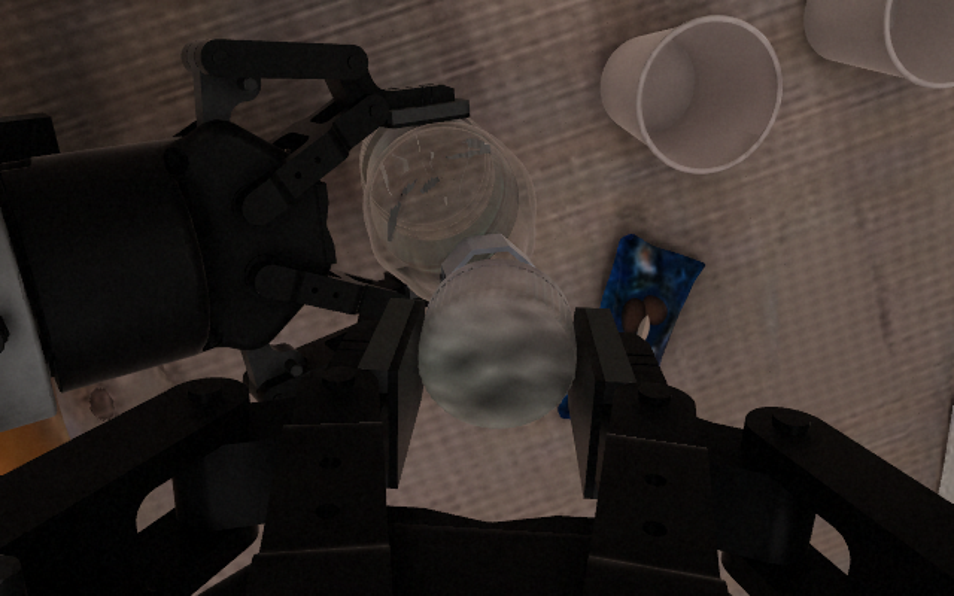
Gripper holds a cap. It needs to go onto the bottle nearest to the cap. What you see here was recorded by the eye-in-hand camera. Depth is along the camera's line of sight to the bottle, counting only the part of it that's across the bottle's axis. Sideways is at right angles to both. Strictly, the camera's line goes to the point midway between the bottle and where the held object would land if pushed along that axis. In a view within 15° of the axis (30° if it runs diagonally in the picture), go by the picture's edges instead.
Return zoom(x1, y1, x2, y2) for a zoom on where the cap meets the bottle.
zoom(340, 170, 620, 450)
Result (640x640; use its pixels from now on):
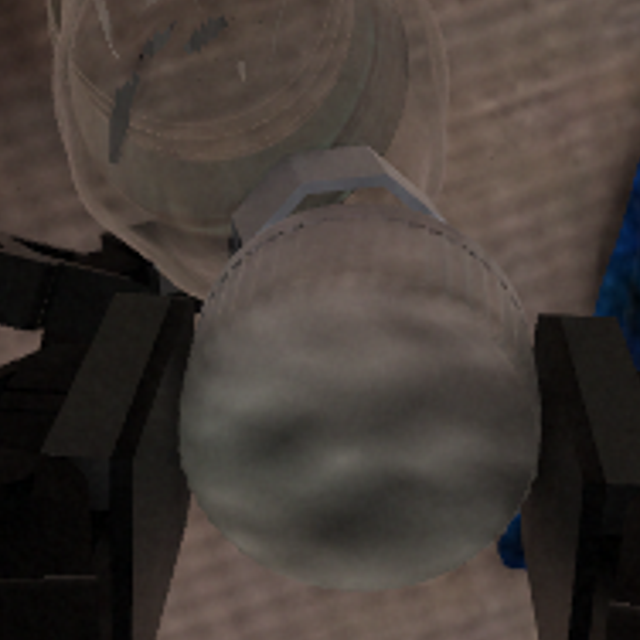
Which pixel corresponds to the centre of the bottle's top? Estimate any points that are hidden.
(350, 277)
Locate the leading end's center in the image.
(362, 355)
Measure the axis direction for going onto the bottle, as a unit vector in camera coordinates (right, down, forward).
[-0.15, -0.33, 0.93]
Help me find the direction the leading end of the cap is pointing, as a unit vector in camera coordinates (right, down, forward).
[0.05, -0.43, 0.90]
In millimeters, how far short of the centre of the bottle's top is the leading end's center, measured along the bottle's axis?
40.8 mm
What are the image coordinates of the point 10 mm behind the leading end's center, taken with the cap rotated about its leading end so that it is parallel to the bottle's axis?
(382, 396)
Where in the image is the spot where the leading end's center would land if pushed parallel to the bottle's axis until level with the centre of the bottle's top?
(299, 228)
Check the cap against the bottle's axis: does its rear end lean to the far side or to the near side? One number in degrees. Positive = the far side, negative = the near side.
+1
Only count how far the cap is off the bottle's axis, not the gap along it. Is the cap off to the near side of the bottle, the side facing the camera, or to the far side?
near
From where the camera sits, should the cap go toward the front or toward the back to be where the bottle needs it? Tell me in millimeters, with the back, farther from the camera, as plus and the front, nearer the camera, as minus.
+8.3 mm
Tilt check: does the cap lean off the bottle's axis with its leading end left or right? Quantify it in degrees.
13° right
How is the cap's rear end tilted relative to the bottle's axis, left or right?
Left
